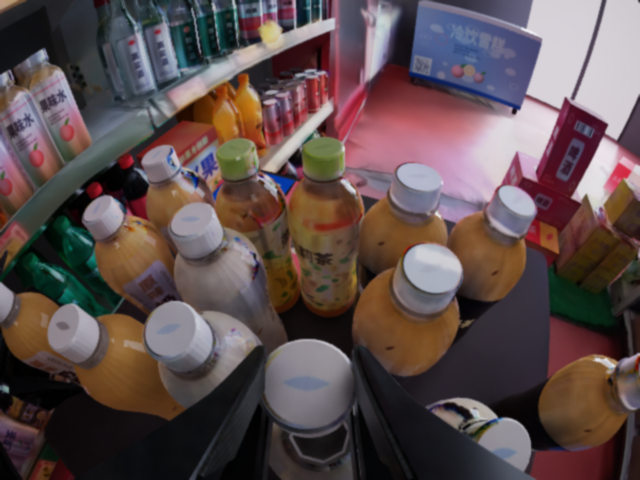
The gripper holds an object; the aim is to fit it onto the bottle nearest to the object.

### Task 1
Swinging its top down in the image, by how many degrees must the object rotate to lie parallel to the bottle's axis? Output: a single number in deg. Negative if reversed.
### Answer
3
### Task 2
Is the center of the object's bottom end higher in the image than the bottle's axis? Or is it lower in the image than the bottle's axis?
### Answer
Higher
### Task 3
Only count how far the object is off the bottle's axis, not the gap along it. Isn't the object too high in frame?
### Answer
Yes
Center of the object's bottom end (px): (309, 395)
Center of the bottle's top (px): (320, 434)
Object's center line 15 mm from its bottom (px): (307, 385)
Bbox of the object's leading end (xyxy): [266, 355, 353, 437]
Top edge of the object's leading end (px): (310, 355)
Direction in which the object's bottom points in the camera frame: [0.02, 0.67, 0.74]
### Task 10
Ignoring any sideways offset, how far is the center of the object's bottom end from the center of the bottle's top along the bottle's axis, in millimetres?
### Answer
Unclear from nearly end-on: probably 4 to 16 mm. A side view would settle it.
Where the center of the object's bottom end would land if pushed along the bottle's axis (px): (310, 399)
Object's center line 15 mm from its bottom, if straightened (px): (307, 388)
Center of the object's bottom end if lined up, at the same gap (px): (320, 433)
